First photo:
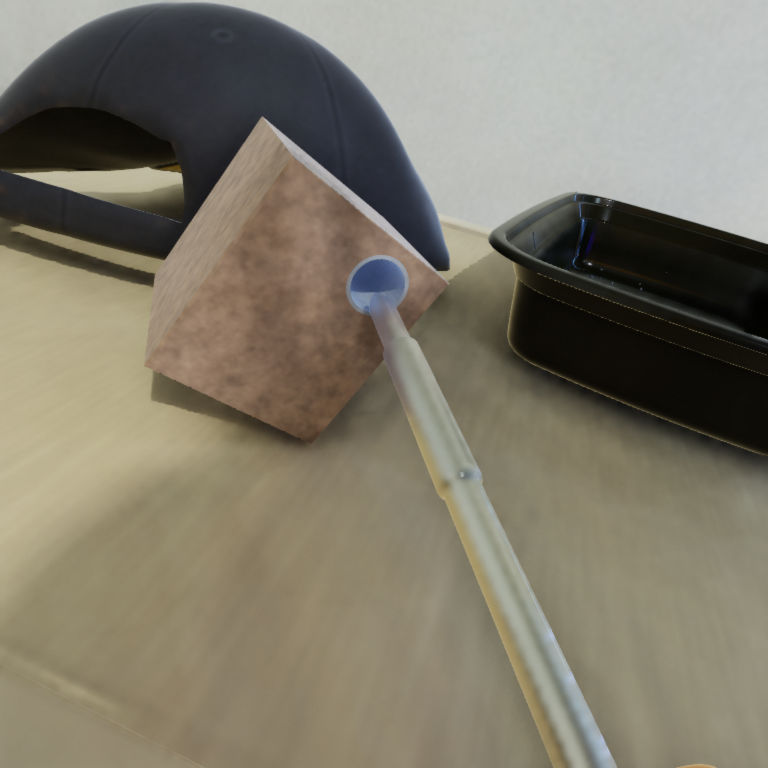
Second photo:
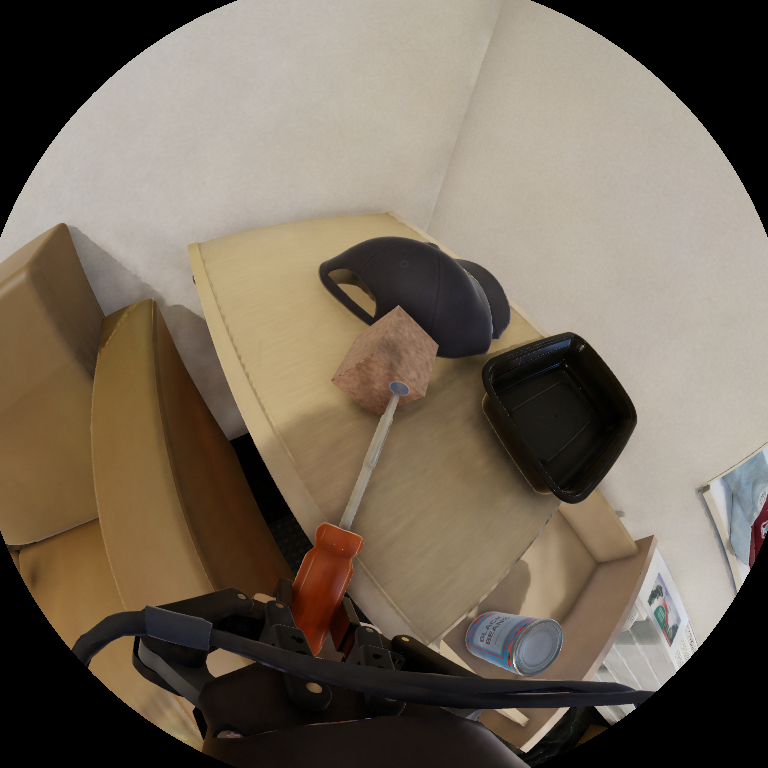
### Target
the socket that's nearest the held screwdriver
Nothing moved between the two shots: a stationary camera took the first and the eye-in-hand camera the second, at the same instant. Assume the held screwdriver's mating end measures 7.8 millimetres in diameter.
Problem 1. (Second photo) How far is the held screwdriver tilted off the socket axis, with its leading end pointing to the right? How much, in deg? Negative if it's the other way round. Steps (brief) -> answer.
Leading end at (397, 390)
50 mm back along its center line: (372, 456)
If it were straight, that would be at (374, 452)
The difference has a component of 0.8 px to the left
At about 1.63 px/mm, that's 0.8 / 1.63 = 0.5 mm
Its rear end leans asin(0.5 / 50) = 1° that way, so its leading end points to the right
So: 1
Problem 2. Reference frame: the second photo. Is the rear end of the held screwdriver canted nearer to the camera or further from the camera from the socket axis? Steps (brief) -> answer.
If it were straight, the held screwdriver would be seen about 53° from end-on
It's seen about 62° from end-on
Its rear end leans 62 - 53 = 9° further from the camera, so its leading end points nearer to the camera
So: Further
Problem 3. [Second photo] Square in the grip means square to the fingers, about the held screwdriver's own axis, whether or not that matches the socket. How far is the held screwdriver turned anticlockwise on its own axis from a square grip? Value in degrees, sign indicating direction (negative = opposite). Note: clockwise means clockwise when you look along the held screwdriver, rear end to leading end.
-9
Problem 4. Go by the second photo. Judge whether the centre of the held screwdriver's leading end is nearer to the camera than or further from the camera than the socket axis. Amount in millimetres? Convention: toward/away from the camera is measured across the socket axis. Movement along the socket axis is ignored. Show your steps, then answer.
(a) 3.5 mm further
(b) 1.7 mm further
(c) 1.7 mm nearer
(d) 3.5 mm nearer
The second photo: leading end at (397, 390), socket at (399, 388)
The first photo: leading end at (375, 294), socket at (378, 286)
Let g be the gap along the axis, d the offset away from the second photo's camera, and s the offset to the right in the second photo
s ≈ -0.5 mm
In the second photo it looks 1.6 mm out along the axis: 0.79 g + 0.61 d = 1.6
In the first photo it looks -1.5 mm across the axis (right is positive): -0.67 d + 0.74 s = -1.5
Solving: g = 0.7 mm, d = 1.7 mm
So: b
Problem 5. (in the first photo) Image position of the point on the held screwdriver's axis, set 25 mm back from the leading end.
(405, 361)
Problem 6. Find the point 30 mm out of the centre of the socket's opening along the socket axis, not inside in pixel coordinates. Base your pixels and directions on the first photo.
(421, 347)
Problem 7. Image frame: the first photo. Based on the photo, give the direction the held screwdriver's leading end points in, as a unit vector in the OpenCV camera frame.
[-0.25, -0.66, 0.71]
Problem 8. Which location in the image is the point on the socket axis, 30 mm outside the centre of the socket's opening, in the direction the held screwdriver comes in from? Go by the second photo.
(386, 423)
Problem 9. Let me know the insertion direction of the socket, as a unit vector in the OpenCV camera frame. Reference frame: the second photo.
[0.30, -0.73, 0.61]
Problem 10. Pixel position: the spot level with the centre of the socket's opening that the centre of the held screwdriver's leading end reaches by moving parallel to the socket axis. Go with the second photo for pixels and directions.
(398, 389)
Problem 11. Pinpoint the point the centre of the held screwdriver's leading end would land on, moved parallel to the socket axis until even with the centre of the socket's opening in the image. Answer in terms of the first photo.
(374, 293)
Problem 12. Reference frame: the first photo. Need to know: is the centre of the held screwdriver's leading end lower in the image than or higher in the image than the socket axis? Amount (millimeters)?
1.6 mm lower
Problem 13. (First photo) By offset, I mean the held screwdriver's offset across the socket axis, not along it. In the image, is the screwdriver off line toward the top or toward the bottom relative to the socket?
Toward the bottom
